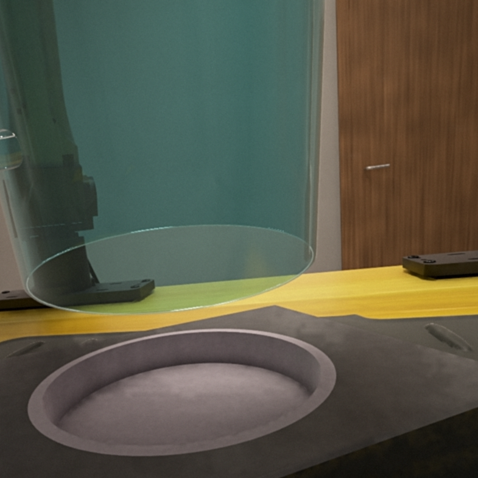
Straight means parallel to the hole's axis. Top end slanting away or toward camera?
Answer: toward
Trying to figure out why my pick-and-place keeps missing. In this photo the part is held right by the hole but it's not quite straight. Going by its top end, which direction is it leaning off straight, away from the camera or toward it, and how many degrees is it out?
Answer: Toward the camera, 11.7°
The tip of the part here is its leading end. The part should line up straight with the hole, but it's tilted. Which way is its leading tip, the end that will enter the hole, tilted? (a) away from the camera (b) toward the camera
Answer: a
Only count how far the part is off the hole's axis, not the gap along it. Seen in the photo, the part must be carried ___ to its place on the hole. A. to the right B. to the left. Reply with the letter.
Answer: B
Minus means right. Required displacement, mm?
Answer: 0.7 mm
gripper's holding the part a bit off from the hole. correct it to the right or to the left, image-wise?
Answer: to the left
